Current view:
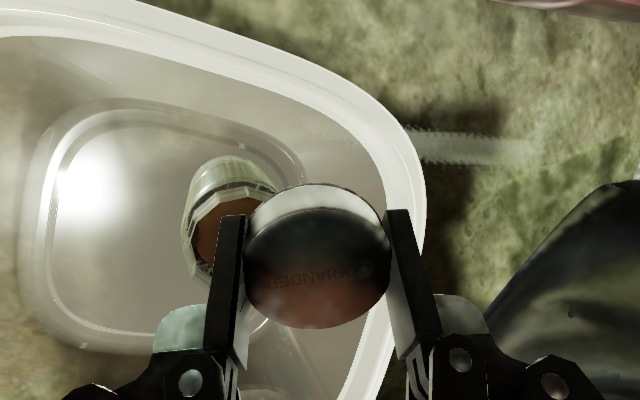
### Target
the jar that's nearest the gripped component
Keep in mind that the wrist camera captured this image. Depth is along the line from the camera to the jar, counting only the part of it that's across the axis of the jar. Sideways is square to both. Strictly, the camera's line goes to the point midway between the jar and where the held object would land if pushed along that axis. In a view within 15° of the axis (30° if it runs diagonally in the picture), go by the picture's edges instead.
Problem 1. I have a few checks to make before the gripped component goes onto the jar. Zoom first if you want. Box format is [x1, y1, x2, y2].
[120, 0, 490, 370]
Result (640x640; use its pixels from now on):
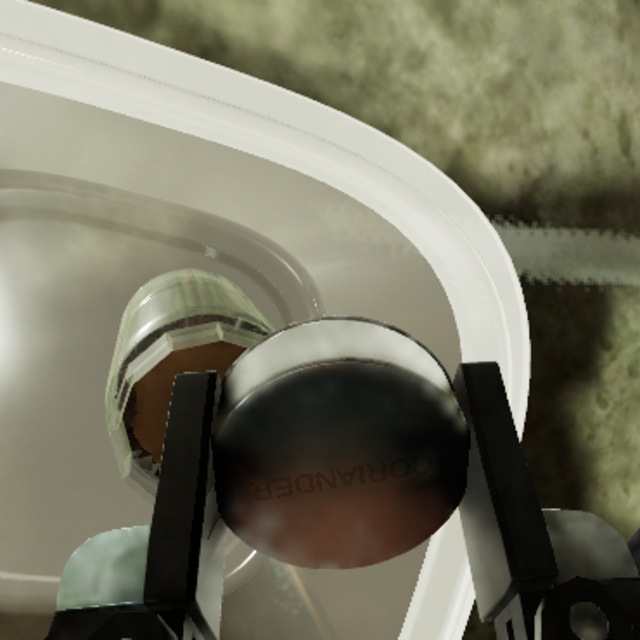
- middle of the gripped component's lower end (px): [335, 425]
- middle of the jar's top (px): [216, 430]
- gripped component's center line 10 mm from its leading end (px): [339, 459]
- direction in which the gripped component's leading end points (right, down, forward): [-0.07, -0.46, 0.89]
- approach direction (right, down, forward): [-0.29, -0.24, 0.93]
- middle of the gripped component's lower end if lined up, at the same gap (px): [221, 451]
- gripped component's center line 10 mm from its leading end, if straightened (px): [352, 446]
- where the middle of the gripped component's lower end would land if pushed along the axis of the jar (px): [322, 407]
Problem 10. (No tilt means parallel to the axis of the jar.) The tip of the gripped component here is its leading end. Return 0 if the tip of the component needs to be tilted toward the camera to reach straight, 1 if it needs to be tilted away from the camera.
1
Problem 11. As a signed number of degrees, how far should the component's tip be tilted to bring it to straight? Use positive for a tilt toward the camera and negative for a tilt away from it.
-7°
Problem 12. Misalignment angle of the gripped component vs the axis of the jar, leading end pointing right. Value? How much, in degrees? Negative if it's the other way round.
+17
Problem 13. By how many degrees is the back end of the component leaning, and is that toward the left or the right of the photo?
17°, toward the left.
